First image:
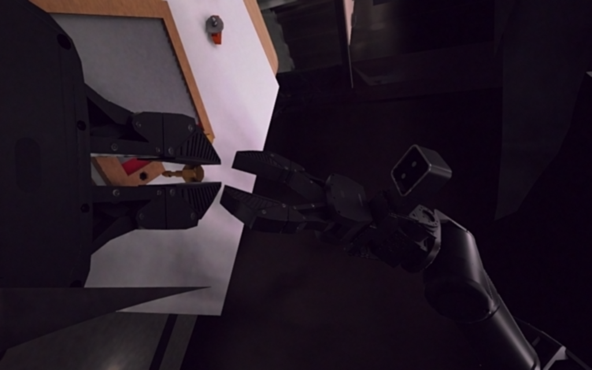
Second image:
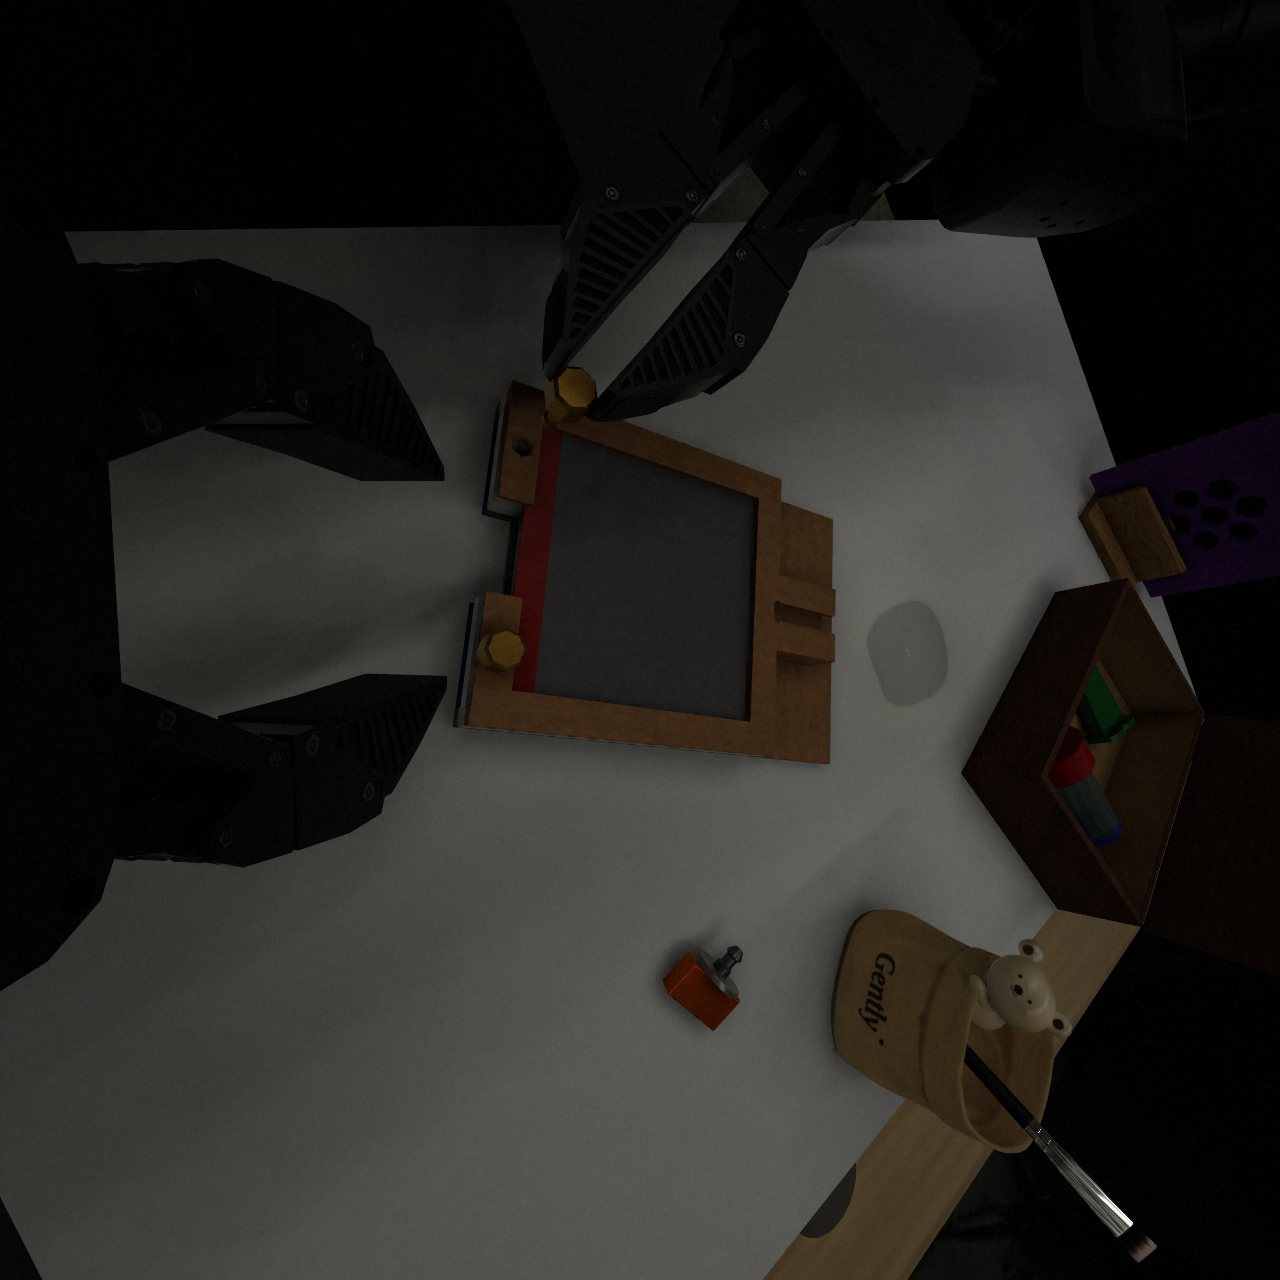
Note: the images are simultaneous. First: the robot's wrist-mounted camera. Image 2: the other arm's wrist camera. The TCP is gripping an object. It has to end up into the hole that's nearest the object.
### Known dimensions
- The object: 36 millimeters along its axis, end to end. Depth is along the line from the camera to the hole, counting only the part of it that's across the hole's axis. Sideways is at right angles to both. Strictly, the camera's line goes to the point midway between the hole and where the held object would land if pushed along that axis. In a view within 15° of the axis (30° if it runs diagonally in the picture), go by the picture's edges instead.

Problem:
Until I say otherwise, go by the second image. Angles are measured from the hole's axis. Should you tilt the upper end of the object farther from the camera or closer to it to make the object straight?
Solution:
farther

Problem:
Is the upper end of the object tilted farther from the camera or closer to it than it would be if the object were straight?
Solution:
closer

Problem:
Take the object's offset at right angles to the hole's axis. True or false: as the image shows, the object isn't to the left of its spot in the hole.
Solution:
True

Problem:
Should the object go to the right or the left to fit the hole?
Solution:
It should go to the left.
